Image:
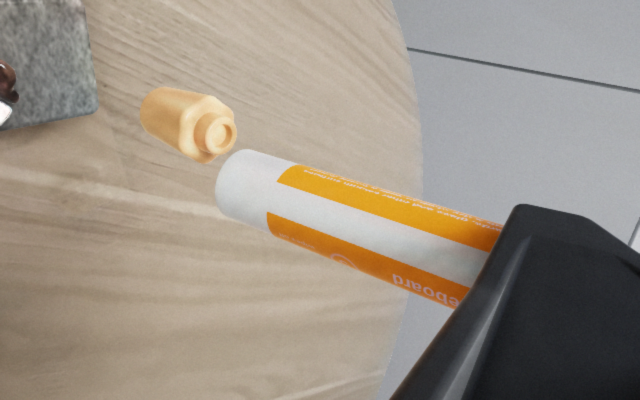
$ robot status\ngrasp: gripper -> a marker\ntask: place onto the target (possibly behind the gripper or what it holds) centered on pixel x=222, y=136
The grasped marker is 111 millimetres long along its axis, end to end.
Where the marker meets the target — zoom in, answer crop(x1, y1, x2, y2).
crop(90, 50, 390, 350)
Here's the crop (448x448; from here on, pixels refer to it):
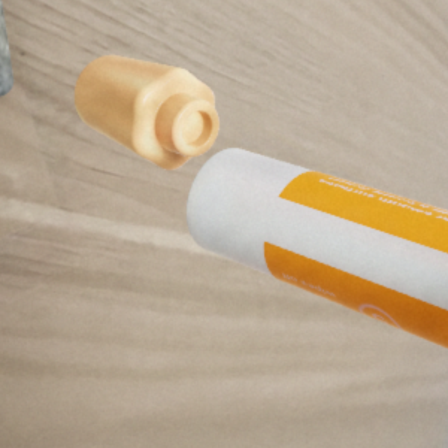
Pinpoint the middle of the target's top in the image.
(198,129)
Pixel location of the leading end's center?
(224,199)
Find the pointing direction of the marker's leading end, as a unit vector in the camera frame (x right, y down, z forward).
[-0.81, -0.27, 0.52]
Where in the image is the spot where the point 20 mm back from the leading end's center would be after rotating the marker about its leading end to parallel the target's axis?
(311,241)
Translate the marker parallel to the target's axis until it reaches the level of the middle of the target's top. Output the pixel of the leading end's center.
(161,169)
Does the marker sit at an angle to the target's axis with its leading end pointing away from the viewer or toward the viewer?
toward
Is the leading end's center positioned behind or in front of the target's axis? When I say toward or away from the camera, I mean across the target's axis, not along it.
in front
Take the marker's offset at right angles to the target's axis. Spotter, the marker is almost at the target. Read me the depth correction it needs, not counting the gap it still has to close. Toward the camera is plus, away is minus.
-4.0 mm
